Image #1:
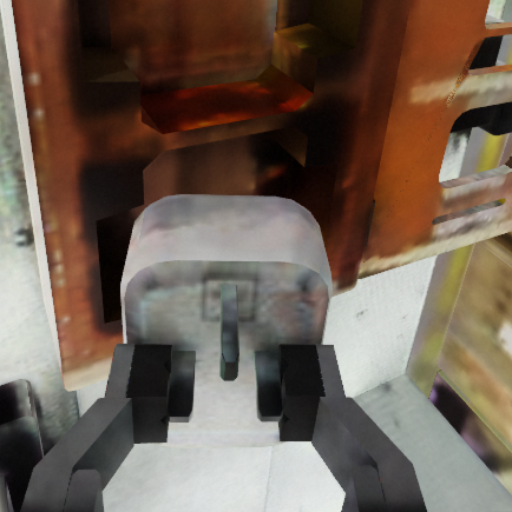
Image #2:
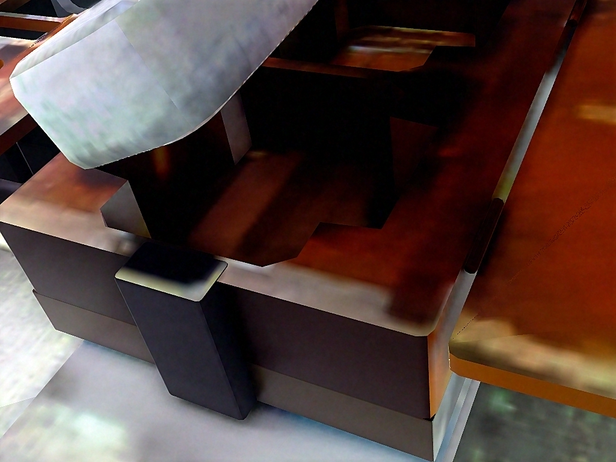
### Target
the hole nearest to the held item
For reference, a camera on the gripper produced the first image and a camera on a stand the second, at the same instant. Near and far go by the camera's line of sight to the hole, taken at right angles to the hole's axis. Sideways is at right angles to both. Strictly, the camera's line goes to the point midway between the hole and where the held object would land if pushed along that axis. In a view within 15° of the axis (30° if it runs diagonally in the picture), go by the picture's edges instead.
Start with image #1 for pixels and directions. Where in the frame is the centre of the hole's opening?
x=226, y=238
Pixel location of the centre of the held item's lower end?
x=223, y=288
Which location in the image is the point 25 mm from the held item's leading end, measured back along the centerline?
x=224, y=352
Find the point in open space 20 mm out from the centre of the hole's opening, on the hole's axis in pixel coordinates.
x=251, y=273
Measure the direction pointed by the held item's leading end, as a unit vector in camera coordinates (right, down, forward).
[-0.05, -0.47, 0.88]
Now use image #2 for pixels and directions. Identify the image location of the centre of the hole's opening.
x=260, y=146
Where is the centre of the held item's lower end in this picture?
x=210, y=79
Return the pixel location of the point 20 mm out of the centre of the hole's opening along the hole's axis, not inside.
x=246, y=86
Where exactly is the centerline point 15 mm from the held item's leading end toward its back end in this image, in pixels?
x=177, y=31
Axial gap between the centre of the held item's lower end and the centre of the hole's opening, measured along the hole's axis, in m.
0.021 m
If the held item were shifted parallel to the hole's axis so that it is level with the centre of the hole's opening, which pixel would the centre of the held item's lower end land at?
x=227, y=142
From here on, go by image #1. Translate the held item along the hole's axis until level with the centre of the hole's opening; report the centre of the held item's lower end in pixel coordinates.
x=198, y=248
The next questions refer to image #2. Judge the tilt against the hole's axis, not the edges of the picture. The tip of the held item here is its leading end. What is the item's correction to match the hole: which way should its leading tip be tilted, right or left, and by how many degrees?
Left, 20 degrees
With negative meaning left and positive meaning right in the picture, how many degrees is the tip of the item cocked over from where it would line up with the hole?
20°
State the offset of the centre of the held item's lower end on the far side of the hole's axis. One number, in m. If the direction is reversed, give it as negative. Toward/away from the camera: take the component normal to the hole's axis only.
0.006
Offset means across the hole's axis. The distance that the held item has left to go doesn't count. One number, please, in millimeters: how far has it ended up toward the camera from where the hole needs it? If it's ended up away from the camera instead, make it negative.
-6 mm
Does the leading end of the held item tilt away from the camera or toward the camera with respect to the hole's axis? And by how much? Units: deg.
15 degrees toward
